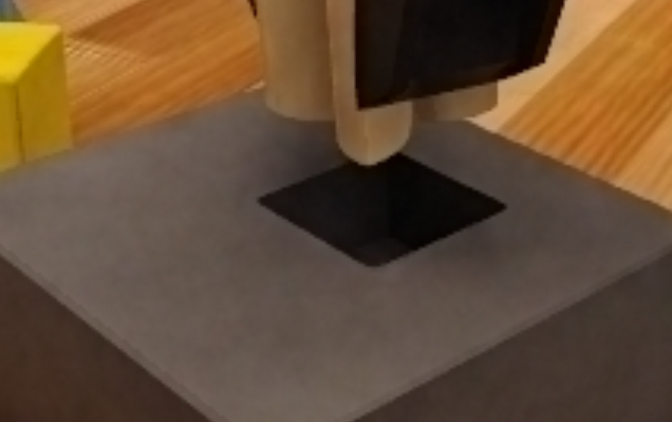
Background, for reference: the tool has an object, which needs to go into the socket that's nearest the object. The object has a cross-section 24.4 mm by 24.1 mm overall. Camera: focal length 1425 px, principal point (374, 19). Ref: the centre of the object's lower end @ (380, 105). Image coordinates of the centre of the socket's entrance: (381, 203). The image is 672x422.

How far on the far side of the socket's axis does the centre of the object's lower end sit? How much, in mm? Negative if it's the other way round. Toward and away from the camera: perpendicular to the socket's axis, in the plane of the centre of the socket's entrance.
+3.5
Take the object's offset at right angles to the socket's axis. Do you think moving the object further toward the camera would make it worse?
No
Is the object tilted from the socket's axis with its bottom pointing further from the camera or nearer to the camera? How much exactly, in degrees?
5 deg further
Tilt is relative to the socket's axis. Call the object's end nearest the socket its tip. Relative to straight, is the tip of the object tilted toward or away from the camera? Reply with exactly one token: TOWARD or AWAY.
AWAY
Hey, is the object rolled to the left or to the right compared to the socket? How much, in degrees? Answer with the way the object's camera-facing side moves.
3 deg left
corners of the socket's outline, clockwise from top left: (251, 199), (388, 147), (512, 207), (372, 270)
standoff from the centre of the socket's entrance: 13.6 mm
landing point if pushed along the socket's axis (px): (380, 192)
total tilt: 6 deg
